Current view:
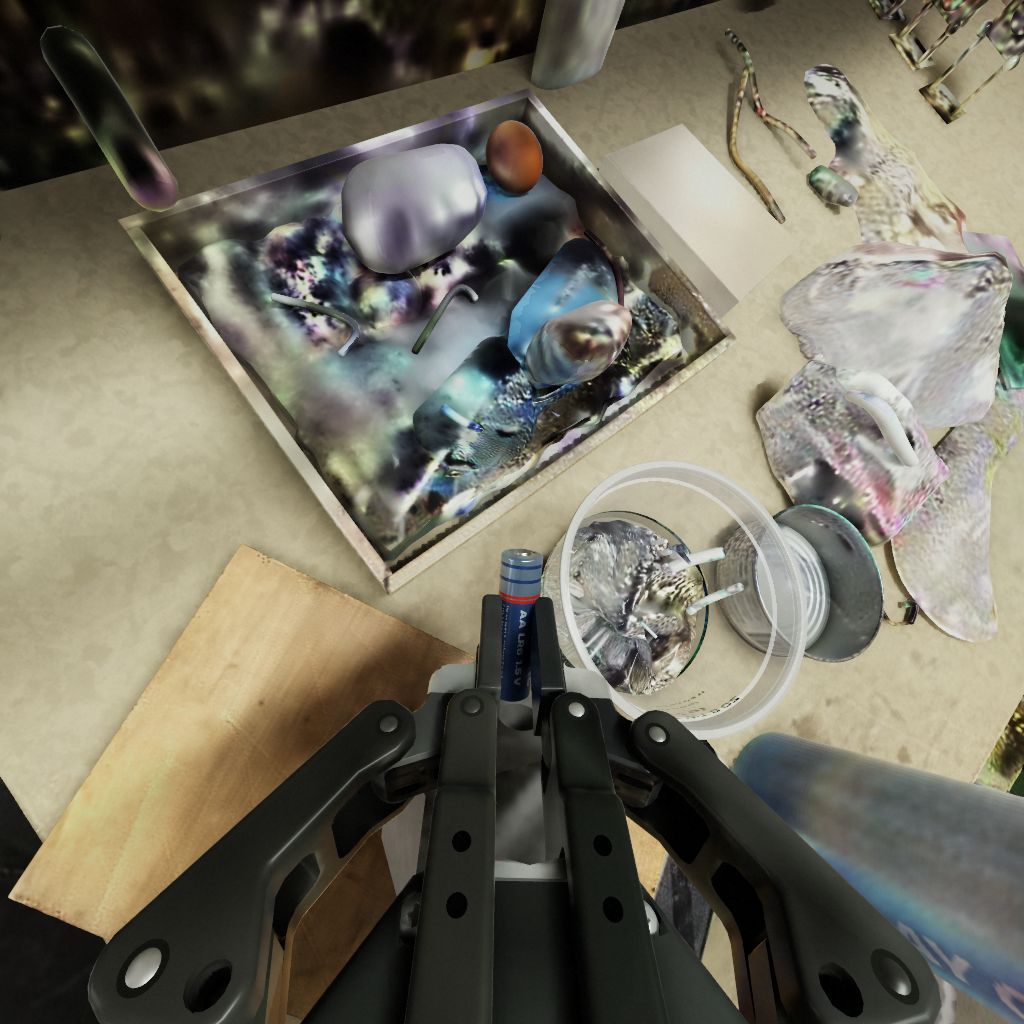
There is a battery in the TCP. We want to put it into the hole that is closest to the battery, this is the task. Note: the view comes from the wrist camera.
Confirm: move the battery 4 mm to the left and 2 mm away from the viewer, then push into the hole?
No. That move goes the wrong way. Swing the battery's tail end 3.6 deg to the right, pivoting on its leading end. Move the battery 4 mm to the right and 2 mm away from the viewer. Then push it straight in.
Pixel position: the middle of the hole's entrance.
(519, 716)
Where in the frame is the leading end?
(510, 691)
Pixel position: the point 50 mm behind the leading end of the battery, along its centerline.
(522, 551)
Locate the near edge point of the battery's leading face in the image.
(508, 702)
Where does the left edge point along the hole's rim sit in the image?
(498, 712)
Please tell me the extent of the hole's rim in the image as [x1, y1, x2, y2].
[498, 703, 539, 730]
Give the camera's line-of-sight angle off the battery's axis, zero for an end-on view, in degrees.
58.5 deg
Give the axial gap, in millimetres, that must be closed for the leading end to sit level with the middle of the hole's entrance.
11 mm
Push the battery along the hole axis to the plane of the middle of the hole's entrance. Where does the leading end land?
(506, 718)
